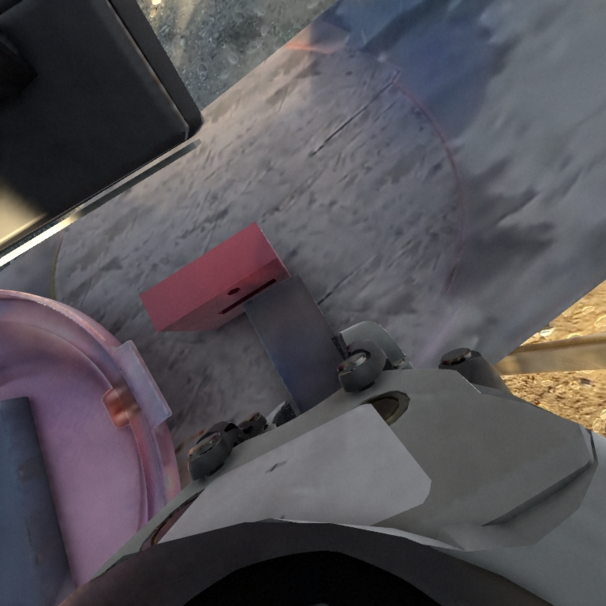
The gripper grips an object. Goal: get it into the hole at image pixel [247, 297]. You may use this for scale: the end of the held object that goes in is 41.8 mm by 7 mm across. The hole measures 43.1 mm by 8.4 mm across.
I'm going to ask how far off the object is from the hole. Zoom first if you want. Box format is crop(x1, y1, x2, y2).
crop(170, 240, 360, 430)
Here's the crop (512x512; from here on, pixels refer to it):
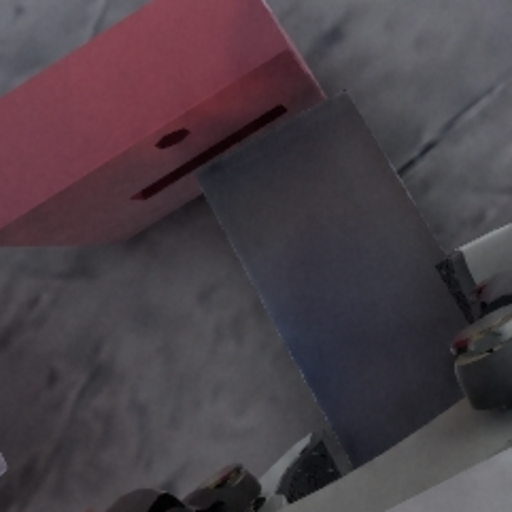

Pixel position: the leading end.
(270, 130)

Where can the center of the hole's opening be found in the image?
(210, 153)

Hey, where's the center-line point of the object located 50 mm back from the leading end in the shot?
(373, 314)

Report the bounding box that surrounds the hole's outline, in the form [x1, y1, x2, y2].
[127, 103, 288, 201]

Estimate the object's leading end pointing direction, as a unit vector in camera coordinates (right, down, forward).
[-0.50, -0.85, 0.14]

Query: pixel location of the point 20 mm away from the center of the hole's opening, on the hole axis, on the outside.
(250, 224)

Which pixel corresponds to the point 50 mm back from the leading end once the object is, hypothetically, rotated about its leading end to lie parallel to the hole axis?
(377, 312)

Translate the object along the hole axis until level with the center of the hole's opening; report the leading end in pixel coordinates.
(263, 120)

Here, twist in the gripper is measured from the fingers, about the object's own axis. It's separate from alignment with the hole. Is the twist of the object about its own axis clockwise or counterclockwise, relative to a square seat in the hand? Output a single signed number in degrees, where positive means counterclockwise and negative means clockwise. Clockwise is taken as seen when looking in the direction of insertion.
-3

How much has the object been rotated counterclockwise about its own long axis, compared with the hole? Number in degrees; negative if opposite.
-2

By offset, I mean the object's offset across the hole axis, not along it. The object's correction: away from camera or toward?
Away from the camera.

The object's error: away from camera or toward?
Toward the camera.

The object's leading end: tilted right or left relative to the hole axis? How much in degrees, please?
Right, 1°
